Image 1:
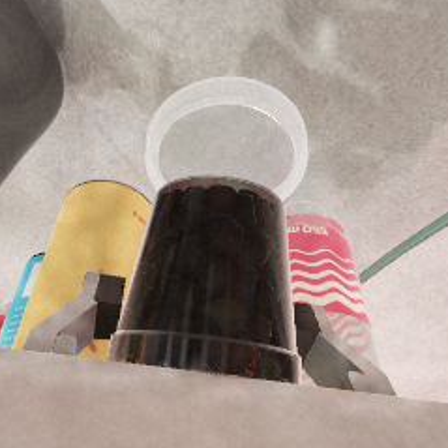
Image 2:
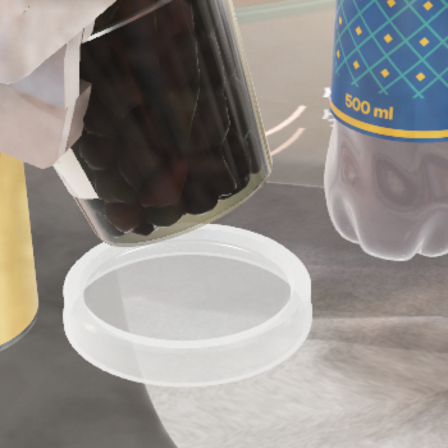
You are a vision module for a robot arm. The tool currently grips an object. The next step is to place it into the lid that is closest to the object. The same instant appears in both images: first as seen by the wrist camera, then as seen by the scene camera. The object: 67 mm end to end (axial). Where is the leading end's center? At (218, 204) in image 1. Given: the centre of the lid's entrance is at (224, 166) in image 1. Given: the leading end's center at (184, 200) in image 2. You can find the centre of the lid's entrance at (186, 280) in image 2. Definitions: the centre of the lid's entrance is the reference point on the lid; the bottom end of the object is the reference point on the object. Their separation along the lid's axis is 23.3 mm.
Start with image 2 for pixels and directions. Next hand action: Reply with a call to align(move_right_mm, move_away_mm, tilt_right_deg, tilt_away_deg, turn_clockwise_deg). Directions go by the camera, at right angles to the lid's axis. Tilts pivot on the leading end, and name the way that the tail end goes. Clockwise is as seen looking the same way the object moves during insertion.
align(0.0, -2.8, 21, -8, 0)
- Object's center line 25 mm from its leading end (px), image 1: (212, 266)
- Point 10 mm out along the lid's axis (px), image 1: (225, 181)
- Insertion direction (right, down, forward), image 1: [0.07, -0.74, 0.67]
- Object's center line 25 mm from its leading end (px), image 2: (149, 116)
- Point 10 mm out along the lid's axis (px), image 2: (185, 249)
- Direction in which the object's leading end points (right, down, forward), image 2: [0.39, 0.82, 0.42]
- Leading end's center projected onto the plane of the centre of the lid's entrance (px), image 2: (186, 275)
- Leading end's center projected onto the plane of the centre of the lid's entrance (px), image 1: (218, 166)
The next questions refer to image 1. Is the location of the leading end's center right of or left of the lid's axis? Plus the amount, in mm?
2.7 mm left
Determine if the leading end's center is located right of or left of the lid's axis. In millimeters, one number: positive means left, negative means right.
2.7
